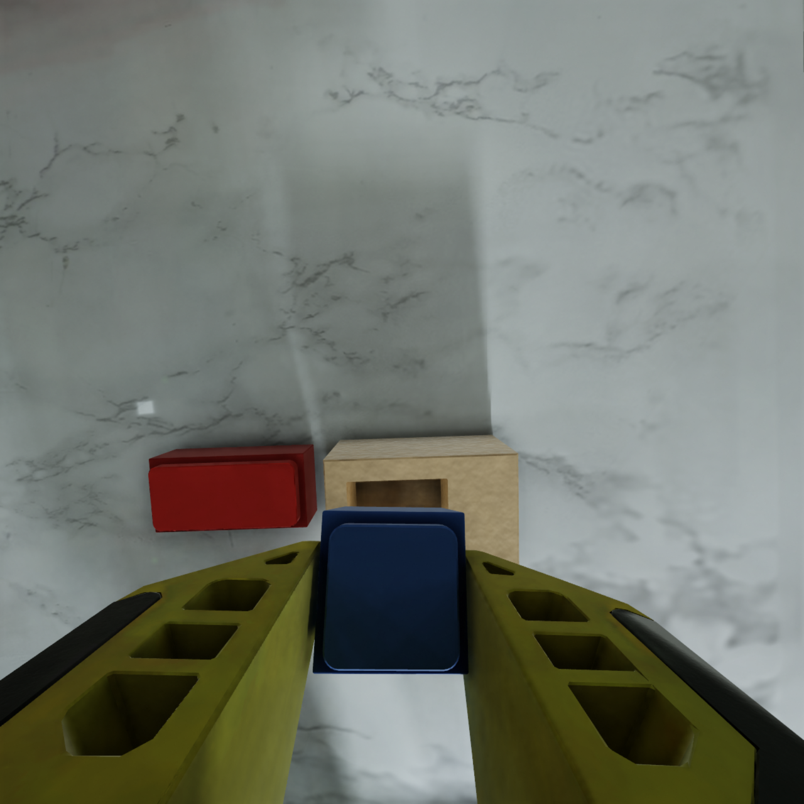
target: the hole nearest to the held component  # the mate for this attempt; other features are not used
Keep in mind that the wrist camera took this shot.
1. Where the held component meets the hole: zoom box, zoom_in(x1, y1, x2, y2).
zoom_in(160, 390, 570, 800)
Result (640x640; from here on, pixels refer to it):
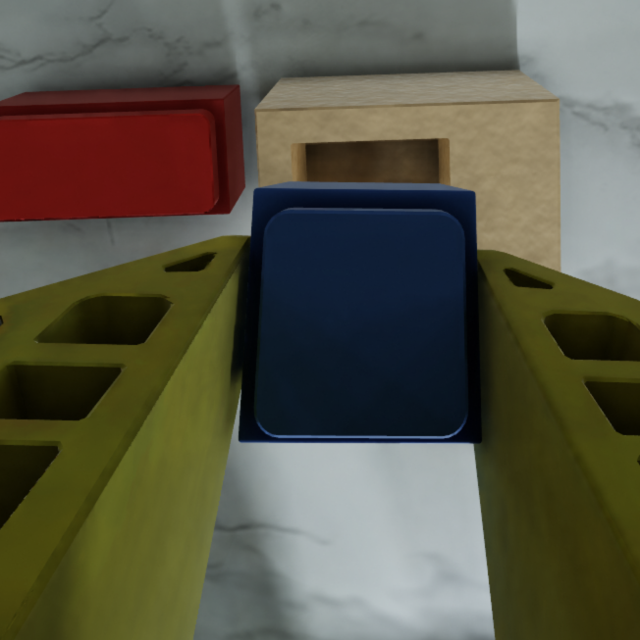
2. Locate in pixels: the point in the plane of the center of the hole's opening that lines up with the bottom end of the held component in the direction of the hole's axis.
[364, 220]
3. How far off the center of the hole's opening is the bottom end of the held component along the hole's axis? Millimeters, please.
20.9 mm
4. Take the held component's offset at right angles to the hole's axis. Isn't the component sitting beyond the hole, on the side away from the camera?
Yes
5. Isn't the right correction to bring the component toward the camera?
Yes
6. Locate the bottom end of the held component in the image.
[363, 265]
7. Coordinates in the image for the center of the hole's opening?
[372, 217]
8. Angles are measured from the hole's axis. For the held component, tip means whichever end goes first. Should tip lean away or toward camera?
toward
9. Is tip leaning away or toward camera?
away
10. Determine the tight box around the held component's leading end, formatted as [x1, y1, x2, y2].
[278, 181, 443, 353]
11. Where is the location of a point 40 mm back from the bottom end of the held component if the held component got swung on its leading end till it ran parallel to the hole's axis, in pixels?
[356, 419]
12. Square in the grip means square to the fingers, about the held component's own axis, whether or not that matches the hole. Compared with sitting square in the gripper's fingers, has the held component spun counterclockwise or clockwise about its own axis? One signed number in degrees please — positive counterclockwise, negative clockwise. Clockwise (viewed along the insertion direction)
1
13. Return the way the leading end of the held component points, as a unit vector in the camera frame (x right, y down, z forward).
[-0.02, 0.24, 0.97]
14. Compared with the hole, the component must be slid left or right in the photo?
Right
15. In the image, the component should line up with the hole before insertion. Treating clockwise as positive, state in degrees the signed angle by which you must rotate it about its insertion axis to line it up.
-3°
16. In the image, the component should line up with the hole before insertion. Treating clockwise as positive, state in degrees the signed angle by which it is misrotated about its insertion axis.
+3°
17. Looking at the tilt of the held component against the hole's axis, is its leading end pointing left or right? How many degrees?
Left, 1 deg
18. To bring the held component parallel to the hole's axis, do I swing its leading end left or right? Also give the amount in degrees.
Right, 1 deg
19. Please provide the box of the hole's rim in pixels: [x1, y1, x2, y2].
[290, 138, 452, 295]
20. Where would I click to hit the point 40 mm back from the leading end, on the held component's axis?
[362, 314]
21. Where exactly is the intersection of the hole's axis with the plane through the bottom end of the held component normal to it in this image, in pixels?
[372, 262]
